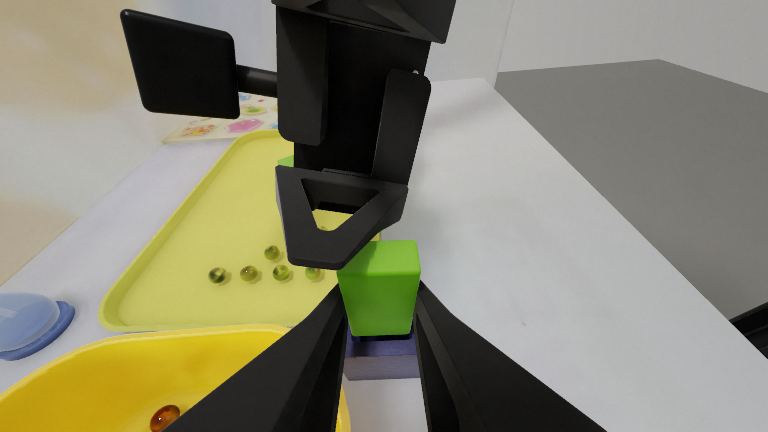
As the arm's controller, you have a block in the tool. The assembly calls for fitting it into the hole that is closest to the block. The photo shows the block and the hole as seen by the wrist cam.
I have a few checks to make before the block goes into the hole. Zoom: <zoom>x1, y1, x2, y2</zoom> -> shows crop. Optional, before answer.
<zoom>320, 230, 450, 360</zoom>
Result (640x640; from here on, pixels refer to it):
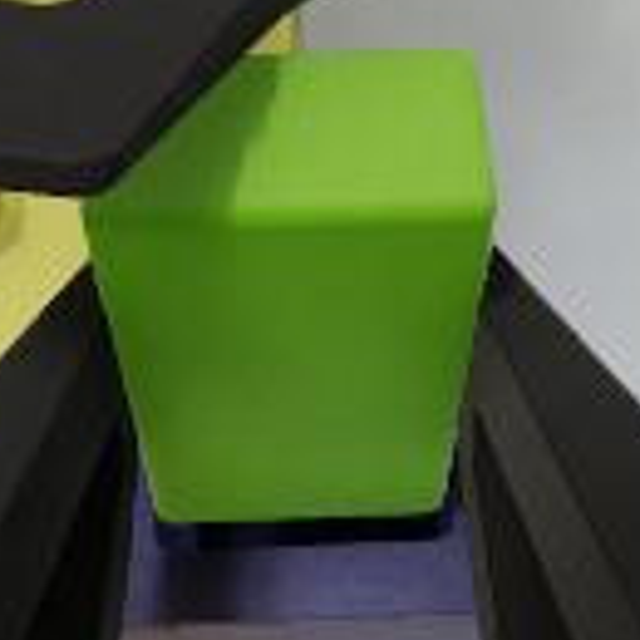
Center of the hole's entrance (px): (302, 463)
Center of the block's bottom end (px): (299, 450)
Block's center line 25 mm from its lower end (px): (295, 340)
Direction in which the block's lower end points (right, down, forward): [0.00, 0.70, 0.71]
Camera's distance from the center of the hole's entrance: 14.4 cm
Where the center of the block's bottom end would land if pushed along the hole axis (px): (301, 463)
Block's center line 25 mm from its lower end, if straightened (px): (280, 337)
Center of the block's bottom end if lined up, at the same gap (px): (300, 450)

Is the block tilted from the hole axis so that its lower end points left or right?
Left

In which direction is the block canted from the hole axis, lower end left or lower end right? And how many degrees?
3° left

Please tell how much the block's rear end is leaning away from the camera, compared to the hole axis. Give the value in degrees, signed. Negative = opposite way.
-1

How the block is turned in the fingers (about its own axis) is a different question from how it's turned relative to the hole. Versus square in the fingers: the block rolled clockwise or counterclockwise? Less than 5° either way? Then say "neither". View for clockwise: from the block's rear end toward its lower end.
neither
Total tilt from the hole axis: 3°
